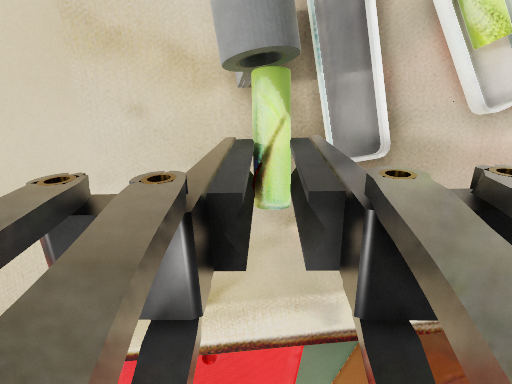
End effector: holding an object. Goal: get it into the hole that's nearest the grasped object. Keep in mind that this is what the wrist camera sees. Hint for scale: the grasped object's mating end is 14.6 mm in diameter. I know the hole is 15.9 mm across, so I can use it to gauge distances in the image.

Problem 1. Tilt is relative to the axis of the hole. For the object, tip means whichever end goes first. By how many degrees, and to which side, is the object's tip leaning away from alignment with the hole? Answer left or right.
8.2 degrees, right
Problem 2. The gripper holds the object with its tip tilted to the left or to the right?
The tip is tilted to the right.
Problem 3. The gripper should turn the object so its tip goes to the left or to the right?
So the tip goes to the left.
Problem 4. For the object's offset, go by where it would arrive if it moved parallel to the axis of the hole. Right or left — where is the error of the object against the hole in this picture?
Right
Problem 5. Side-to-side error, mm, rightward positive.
3.0 mm
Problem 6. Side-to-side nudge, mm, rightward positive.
-3.0 mm
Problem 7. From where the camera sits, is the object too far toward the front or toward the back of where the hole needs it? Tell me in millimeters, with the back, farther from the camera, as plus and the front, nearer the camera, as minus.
+4.8 mm
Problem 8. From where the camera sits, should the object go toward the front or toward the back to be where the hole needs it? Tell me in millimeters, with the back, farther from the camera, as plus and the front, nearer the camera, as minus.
-4.8 mm
